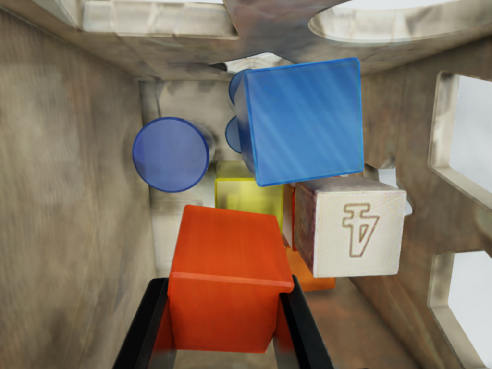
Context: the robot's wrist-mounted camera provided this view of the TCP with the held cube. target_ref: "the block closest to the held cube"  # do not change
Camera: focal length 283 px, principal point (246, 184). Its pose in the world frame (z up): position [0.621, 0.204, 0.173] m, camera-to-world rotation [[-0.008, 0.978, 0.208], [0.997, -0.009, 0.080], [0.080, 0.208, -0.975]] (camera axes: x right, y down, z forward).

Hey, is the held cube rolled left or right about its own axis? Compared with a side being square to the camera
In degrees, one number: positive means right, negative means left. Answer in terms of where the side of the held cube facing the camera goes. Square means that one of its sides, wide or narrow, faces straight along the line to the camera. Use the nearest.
10

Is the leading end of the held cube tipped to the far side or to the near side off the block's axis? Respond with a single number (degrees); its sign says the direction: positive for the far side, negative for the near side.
-18

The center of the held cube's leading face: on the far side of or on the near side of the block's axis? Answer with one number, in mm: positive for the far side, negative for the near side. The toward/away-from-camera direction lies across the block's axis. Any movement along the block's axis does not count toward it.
1.9

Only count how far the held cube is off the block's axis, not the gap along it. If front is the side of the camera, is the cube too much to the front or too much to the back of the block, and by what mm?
Too much to the back, 1.9 mm.

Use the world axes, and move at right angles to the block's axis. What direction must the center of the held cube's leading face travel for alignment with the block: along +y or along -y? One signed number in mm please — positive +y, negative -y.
10.3

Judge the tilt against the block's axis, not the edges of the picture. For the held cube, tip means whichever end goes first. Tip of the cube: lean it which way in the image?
Left

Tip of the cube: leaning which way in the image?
Right

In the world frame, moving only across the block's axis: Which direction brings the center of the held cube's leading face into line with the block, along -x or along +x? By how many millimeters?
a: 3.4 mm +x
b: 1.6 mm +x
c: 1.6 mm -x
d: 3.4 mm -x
d

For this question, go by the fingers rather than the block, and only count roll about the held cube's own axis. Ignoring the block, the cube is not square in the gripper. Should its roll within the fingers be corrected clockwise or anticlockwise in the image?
Anticlockwise

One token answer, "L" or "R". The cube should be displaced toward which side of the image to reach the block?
R

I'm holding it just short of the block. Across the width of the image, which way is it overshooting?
To the left.

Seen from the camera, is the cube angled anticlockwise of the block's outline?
No

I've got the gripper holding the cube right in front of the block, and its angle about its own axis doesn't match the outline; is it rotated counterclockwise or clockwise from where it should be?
It's rotated 10° clockwise from where it should be.

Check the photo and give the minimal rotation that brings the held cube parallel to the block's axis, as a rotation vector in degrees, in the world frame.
[0, -18, 0]

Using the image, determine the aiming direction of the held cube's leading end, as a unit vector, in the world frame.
[-0.31, 0.01, -0.95]

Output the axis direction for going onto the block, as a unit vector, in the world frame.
[0.00, 0.00, -1.00]

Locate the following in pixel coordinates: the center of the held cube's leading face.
(224, 243)

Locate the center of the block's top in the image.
(249, 212)

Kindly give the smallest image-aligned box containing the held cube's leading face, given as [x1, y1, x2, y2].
[176, 202, 277, 277]

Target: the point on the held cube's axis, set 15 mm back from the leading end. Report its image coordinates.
(224, 280)

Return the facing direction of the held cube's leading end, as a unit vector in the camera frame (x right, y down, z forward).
[-0.07, -0.50, 0.86]

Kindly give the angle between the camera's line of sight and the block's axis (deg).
18

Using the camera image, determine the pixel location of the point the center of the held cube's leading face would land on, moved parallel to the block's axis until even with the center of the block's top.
(224, 220)
